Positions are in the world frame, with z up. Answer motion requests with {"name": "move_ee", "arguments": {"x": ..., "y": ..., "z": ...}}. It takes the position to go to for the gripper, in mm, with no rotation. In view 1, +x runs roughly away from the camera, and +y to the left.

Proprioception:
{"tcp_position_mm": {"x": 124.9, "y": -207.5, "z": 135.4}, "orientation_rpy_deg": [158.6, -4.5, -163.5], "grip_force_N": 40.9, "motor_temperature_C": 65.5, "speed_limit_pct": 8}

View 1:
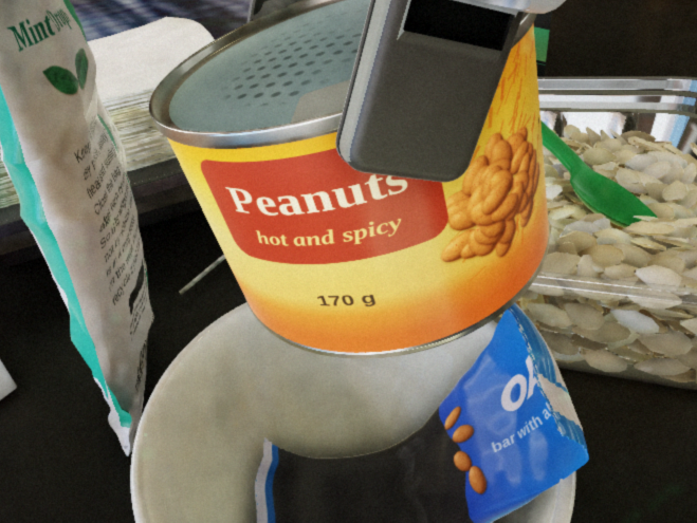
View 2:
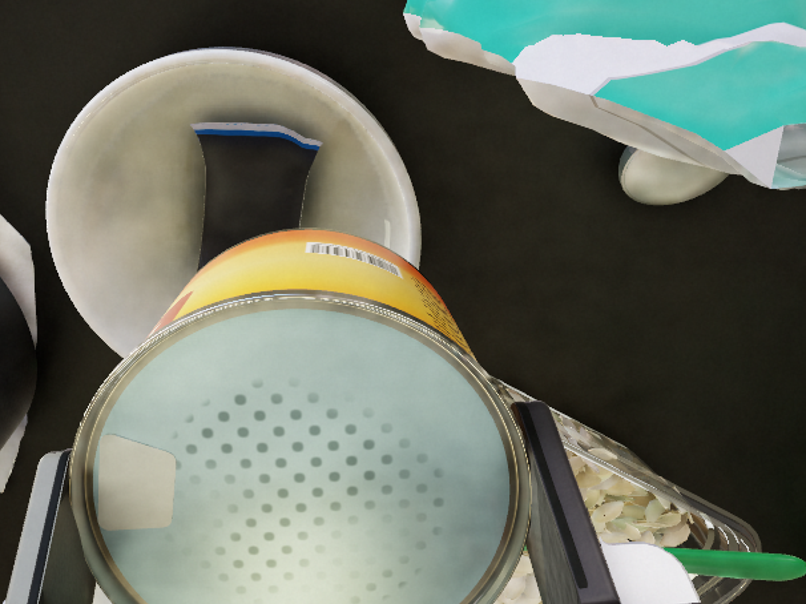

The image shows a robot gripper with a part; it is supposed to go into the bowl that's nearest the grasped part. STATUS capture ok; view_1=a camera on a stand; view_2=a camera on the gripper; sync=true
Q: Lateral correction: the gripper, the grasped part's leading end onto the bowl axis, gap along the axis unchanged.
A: {"name": "move_ee", "arguments": {"x": 95.5, "y": -190.8, "z": 135.4}}

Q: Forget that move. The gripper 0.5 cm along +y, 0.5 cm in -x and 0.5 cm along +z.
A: {"name": "move_ee", "arguments": {"x": 119.9, "y": -202.5, "z": 140.4}}
